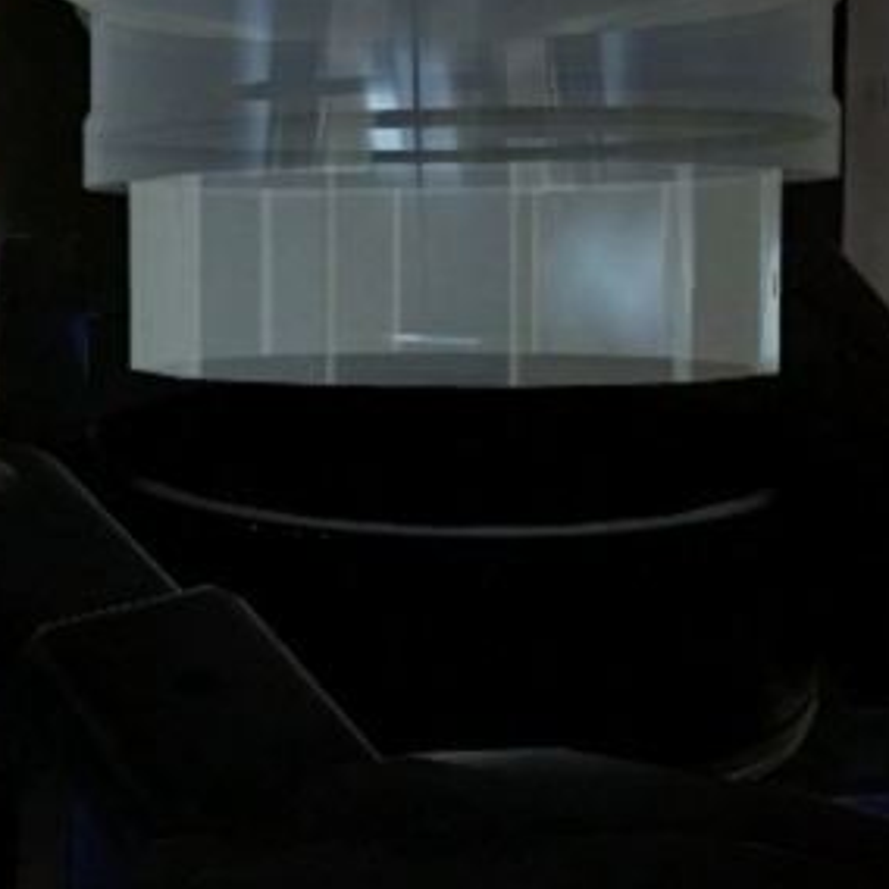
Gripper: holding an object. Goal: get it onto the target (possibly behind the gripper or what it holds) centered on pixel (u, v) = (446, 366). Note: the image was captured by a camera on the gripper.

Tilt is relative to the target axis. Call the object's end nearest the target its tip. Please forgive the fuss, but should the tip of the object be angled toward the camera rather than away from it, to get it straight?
No
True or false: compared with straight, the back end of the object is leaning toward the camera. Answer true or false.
false
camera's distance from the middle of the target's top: 15.9 cm
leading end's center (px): (439, 439)
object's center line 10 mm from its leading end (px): (437, 565)
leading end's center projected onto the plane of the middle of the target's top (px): (439, 369)
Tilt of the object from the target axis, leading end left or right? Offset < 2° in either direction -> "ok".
ok
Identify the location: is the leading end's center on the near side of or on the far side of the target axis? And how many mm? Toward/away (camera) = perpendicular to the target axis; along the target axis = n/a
Can't tell exactly from this view: probably between 10.0 mm to the near side and 8.0 mm to the far side. I'd look again from closer, or from another side.
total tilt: 8°
